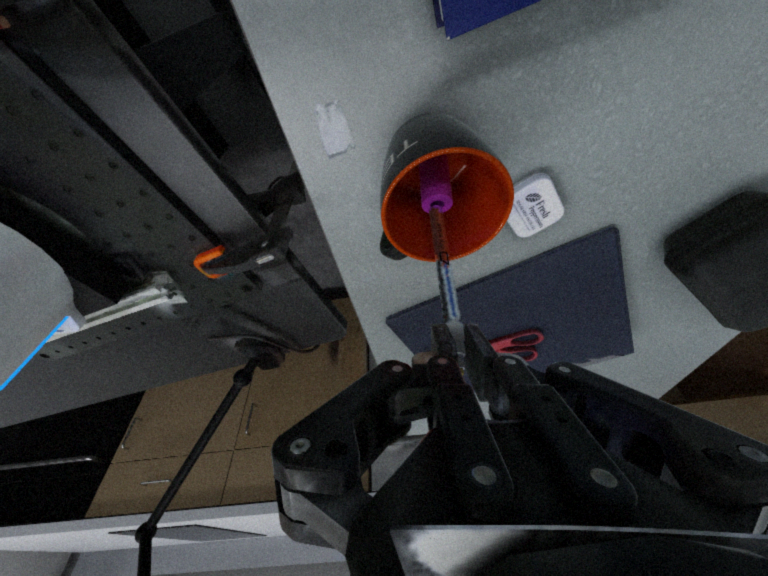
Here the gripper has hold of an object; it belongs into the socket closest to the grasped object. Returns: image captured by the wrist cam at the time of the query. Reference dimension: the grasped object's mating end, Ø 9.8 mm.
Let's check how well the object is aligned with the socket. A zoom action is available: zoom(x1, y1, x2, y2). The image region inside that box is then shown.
zoom(380, 180, 480, 280)
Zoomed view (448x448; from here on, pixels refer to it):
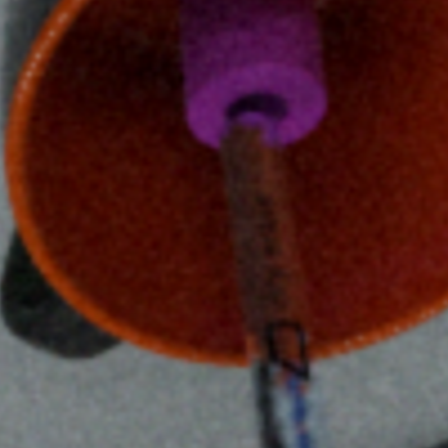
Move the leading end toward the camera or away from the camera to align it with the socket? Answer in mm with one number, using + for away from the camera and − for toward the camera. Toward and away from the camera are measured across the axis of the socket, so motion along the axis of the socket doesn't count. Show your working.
Leading end at (248, 133), socket at (256, 112)
Gap along the axis ≈ 5.6 mm
Pushed straight in, it lands at (245, 105)
Its miss has a component of 8.1 px toward the camera
Scale that way ≈ 3.62 px/mm
Offset = 8.1 / 3.62 = 2.2 mm
Final answer: +2.2
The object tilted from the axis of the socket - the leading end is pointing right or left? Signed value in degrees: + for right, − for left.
-2
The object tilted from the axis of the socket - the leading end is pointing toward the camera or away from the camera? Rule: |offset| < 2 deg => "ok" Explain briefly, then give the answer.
If it were straight, the object would be seen about 55° from end-on
It's seen about 40° from end-on
Its tail end leans 55 - 40 = 15° toward the camera, so its leading end points away from the camera
Final answer: Away
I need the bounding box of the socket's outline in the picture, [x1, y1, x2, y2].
[224, 92, 288, 131]
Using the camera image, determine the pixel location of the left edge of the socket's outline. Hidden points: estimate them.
(224, 116)
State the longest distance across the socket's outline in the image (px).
65 px
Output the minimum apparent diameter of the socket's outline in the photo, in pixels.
38 px
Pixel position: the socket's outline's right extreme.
(288, 107)
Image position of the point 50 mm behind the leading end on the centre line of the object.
(282, 360)
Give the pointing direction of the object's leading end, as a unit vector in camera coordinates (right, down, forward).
[0.00, -0.81, 0.59]
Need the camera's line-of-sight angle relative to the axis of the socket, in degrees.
54 deg
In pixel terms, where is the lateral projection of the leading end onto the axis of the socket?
(259, 139)
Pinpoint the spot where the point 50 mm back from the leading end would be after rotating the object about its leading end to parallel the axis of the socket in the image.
(273, 406)
